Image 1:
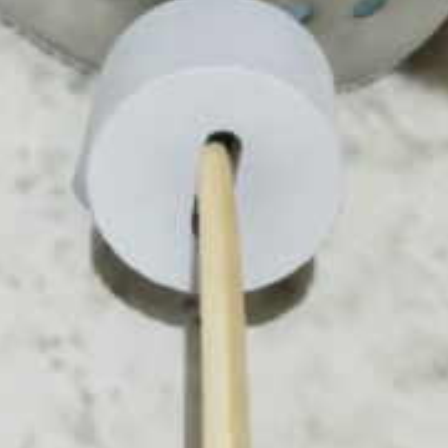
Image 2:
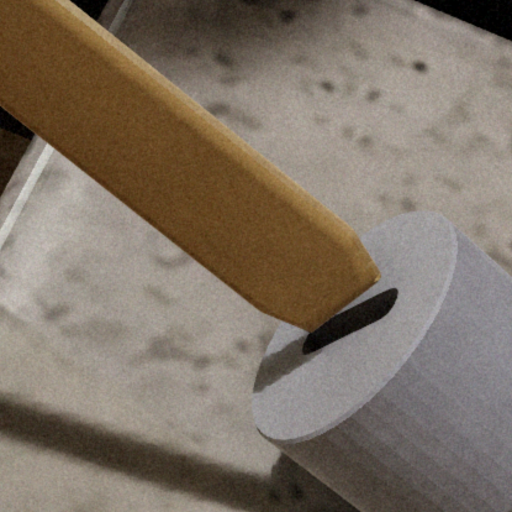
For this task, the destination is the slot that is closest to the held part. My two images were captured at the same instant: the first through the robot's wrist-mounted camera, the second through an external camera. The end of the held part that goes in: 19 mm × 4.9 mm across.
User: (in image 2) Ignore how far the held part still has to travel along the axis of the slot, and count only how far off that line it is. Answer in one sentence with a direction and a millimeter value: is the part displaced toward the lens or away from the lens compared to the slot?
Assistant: It is displaced 2 mm toward the lens.
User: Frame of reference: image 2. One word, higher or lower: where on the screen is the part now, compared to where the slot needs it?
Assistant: higher
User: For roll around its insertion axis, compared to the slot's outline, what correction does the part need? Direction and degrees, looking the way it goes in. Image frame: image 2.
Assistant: Clockwise 16°
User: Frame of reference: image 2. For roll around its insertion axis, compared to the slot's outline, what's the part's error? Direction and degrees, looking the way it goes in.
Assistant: Counterclockwise 16°
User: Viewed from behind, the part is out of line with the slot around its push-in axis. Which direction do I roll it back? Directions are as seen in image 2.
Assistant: Clockwise
